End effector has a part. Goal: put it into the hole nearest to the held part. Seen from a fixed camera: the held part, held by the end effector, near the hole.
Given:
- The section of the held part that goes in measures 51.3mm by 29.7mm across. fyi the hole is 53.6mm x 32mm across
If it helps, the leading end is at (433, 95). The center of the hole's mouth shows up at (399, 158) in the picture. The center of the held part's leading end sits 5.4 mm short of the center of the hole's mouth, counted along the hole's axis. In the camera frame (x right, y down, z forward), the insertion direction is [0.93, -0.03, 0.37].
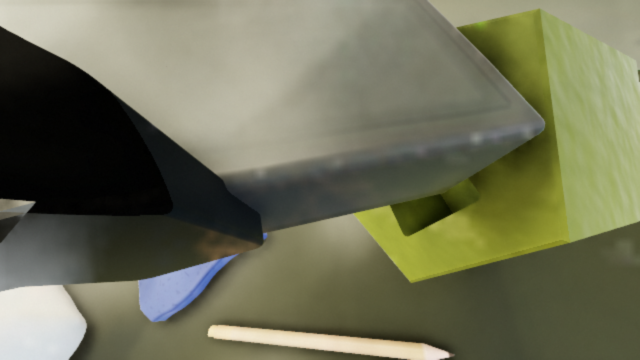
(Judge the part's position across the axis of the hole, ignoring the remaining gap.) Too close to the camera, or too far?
Too close.

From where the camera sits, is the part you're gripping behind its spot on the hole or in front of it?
In front
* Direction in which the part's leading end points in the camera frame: [0.97, -0.18, 0.18]
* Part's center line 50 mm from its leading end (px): (253, 115)
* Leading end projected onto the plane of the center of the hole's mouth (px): (447, 97)

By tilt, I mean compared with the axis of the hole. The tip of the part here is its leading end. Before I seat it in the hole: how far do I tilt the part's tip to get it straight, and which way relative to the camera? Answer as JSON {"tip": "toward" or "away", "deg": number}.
{"tip": "away", "deg": 8}

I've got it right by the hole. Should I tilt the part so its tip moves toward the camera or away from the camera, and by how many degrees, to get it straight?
Tip away from the camera, 8°

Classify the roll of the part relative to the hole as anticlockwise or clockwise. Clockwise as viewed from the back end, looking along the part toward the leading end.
Clockwise

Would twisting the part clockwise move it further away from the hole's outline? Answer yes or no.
Yes
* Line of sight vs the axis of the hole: 47°

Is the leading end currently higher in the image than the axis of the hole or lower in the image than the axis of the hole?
Higher

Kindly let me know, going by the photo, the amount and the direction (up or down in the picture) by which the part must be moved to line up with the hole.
Down, 20.7 mm

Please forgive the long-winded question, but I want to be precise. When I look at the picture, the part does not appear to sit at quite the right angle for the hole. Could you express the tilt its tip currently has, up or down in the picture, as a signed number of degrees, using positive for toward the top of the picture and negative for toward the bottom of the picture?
+11°

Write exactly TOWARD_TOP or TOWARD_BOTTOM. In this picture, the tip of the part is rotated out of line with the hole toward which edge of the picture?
TOWARD_TOP
